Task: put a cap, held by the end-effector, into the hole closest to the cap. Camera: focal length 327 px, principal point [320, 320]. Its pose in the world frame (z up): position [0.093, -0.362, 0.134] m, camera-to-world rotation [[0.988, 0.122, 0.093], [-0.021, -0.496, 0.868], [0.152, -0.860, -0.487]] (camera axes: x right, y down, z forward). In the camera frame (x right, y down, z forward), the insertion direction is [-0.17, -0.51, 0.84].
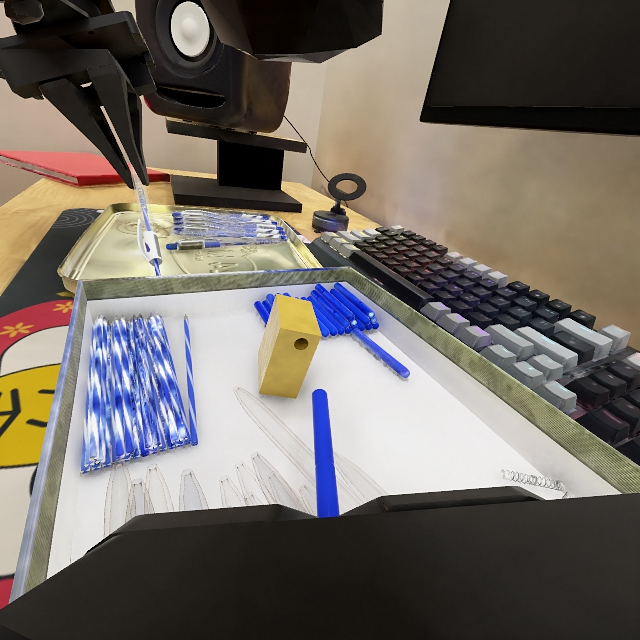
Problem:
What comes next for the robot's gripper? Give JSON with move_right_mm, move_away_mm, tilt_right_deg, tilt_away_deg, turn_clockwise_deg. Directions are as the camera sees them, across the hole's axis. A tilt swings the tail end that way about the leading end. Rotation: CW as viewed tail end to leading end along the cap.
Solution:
{"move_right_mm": -3.0, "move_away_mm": -2.3, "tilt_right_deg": 7, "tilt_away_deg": 1, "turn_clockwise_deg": 0}

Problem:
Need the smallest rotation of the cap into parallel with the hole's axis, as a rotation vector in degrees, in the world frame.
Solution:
[-1, 0, 7]

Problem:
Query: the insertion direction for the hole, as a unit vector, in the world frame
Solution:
[-0.15, 0.99, 0.00]

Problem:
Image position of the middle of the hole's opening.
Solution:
[301, 344]

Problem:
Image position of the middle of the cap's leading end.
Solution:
[319, 394]

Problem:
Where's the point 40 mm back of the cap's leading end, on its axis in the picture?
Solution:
[326, 484]

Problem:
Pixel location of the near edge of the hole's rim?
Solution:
[299, 338]

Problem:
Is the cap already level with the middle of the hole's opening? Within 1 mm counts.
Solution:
no

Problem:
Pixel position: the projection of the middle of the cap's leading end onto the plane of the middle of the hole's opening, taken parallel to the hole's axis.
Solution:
[307, 346]
